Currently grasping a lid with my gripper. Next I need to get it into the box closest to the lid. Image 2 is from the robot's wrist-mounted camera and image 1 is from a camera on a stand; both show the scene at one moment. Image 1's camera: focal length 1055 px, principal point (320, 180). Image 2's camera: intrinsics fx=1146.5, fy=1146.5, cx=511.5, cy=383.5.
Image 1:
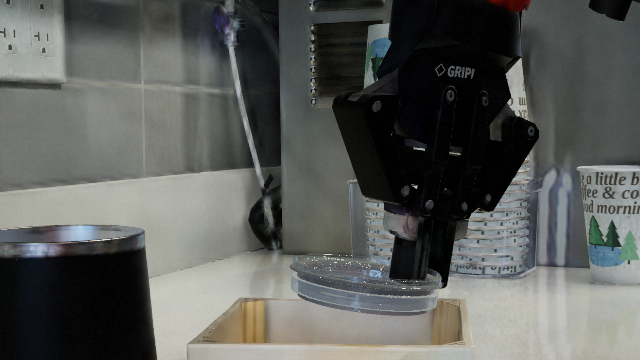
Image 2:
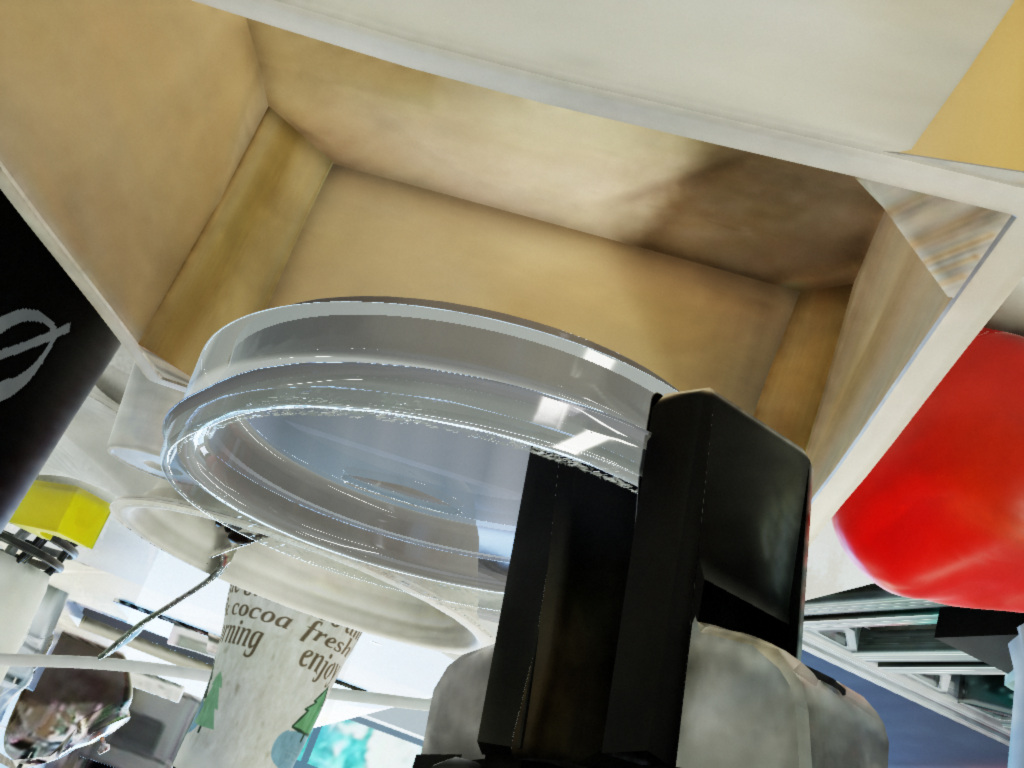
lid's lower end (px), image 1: (362, 301)
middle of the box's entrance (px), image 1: (341, 320)
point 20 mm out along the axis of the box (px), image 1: (340, 282)
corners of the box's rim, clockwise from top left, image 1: (196, 343), (245, 299), (460, 301), (464, 347)
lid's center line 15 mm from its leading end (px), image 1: (366, 272)
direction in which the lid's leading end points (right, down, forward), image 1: [-0.12, 0.99, 0.06]
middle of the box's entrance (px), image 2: (421, 326)
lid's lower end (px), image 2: (472, 417)
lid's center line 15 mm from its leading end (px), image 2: (449, 518)
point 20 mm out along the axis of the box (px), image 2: (370, 450)
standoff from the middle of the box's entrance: 0.010 m
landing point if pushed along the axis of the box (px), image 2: (496, 353)
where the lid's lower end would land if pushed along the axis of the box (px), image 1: (362, 321)
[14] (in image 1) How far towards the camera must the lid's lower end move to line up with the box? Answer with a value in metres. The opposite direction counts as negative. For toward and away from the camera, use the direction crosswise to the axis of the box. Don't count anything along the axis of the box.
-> -0.003
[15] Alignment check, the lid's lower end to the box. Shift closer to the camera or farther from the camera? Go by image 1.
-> farther
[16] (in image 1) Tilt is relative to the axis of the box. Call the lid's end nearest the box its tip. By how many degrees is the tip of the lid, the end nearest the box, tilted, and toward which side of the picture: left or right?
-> 7° to the left
